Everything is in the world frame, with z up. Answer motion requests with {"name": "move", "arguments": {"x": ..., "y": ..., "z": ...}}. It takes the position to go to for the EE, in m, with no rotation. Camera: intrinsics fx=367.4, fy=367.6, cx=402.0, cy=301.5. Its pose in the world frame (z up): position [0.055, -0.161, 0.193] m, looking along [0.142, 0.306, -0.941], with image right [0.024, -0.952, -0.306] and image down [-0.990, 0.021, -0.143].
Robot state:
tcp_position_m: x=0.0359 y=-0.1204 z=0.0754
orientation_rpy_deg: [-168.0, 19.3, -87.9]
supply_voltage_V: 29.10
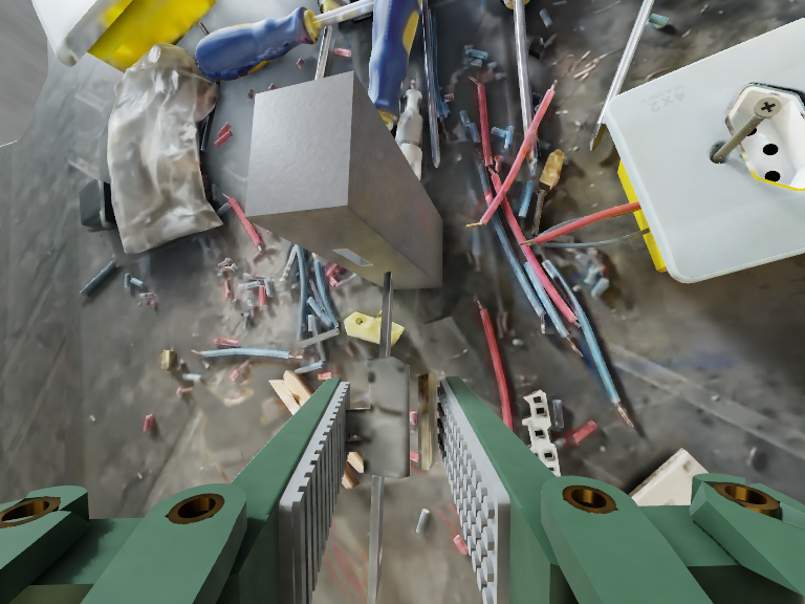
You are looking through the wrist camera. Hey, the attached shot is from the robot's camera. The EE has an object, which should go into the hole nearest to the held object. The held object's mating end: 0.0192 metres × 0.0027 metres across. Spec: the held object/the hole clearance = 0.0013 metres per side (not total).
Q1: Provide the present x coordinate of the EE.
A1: 0.0359 m
